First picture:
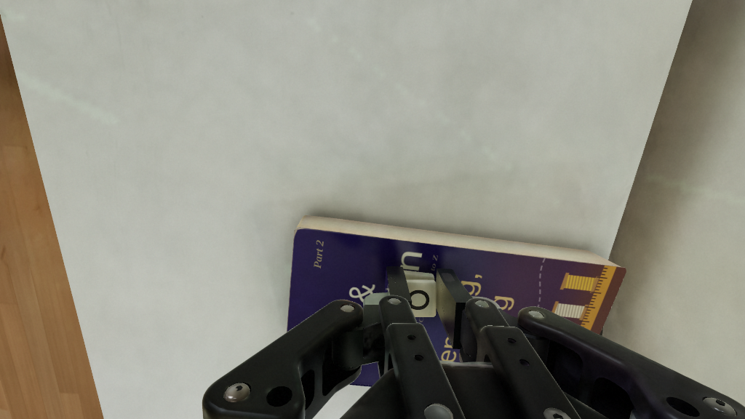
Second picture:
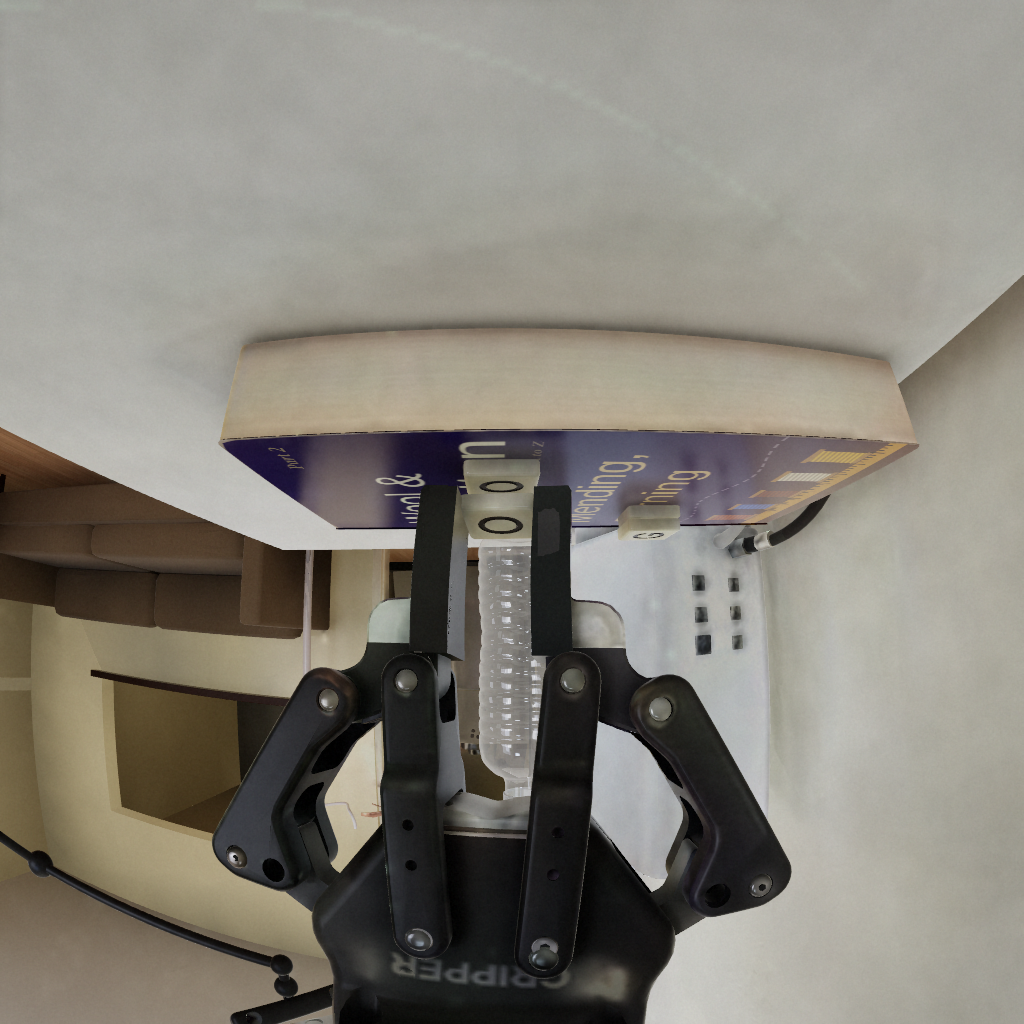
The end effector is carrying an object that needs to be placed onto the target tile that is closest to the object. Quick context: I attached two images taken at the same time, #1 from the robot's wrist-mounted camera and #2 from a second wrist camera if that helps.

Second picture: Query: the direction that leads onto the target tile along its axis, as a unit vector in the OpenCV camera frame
[-0.02, -0.97, 0.24]

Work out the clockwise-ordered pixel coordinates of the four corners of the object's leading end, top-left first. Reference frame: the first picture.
[399, 279], [435, 279], [434, 314], [398, 314]

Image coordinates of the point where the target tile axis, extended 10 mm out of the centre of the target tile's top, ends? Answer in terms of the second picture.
[502, 523]

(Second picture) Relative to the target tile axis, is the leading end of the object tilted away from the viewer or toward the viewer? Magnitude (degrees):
Away, 12°

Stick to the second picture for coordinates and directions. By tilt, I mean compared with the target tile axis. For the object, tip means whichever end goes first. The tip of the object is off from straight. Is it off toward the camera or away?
away

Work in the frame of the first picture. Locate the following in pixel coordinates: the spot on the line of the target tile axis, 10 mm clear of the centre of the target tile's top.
[418, 301]

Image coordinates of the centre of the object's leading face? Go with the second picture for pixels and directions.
[501, 510]

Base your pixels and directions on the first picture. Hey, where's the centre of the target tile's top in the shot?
[415, 290]

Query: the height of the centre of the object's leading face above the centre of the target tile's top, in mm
6 mm

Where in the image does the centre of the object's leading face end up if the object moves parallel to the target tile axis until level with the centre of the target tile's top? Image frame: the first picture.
[415, 290]

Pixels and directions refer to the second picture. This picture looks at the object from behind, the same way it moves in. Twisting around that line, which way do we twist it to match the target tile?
Clockwise.

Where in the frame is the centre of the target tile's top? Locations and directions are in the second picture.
[501, 486]

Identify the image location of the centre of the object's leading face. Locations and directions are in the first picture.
[417, 297]

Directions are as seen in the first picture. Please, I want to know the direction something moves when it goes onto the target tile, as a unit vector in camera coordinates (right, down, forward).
[-0.03, -0.31, 0.95]

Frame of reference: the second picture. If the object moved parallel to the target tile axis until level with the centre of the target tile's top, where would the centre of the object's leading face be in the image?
[501, 486]

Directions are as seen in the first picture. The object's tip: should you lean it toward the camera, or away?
toward

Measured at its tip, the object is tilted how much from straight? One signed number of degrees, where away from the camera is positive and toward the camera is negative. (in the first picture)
+12°
